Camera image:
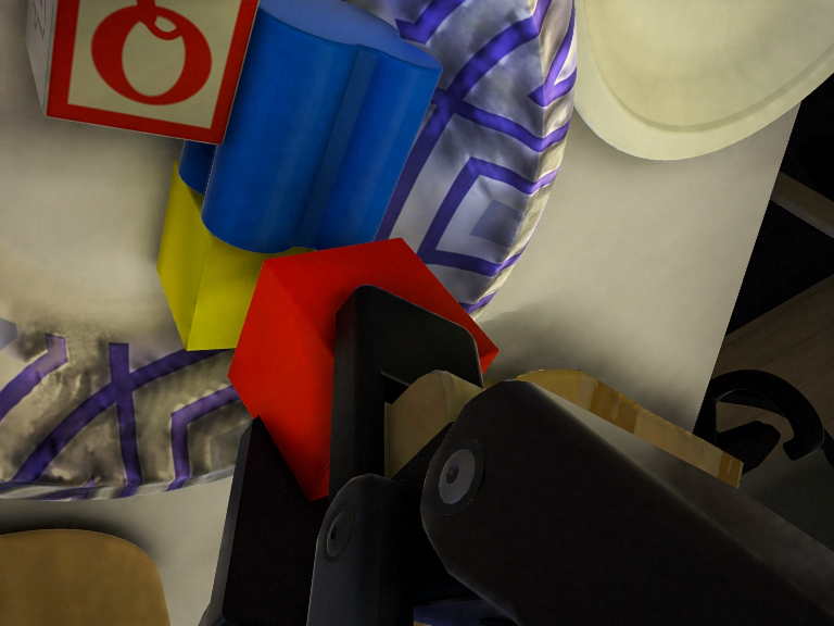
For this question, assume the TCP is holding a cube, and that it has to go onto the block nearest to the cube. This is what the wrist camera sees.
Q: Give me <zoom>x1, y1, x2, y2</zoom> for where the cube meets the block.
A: <zoom>130, 30, 520, 420</zoom>
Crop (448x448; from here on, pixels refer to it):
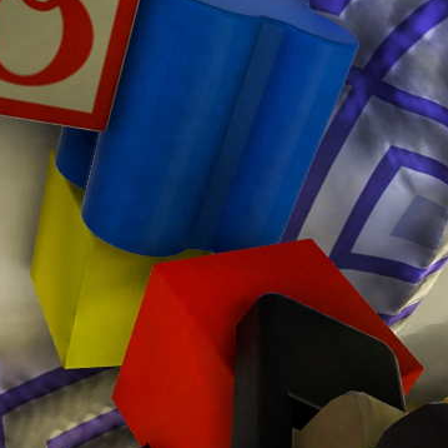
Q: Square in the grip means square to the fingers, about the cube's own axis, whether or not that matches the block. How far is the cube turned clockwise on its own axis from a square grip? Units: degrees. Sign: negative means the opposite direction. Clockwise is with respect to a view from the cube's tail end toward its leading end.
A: -13
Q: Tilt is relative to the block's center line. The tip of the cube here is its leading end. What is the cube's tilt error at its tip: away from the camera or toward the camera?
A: The tip is off by 13° toward the camera.
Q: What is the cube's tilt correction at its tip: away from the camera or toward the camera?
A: The tip needs 13° away from the camera.
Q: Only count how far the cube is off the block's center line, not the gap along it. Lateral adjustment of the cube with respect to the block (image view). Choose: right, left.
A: Left
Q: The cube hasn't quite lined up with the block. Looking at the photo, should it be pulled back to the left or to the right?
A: It should be pulled back to the left.
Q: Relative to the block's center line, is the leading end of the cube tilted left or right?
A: Left
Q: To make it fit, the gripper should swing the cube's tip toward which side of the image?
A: Right
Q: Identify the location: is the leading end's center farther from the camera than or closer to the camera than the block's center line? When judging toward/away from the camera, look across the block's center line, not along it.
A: Closer
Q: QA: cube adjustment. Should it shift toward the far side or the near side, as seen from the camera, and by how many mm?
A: Far side, 8.6 mm
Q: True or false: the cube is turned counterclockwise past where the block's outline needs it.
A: True
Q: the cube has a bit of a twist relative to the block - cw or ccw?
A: ccw
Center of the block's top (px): (157, 305)
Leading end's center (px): (211, 317)
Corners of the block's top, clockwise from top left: (91, 233), (252, 240), (210, 362), (62, 371)
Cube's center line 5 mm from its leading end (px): (227, 339)
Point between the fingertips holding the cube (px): (259, 405)
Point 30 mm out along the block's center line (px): (220, 423)
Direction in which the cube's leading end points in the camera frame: [-0.58, -0.70, 0.42]
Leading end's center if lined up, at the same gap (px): (192, 369)
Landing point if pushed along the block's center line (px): (174, 254)
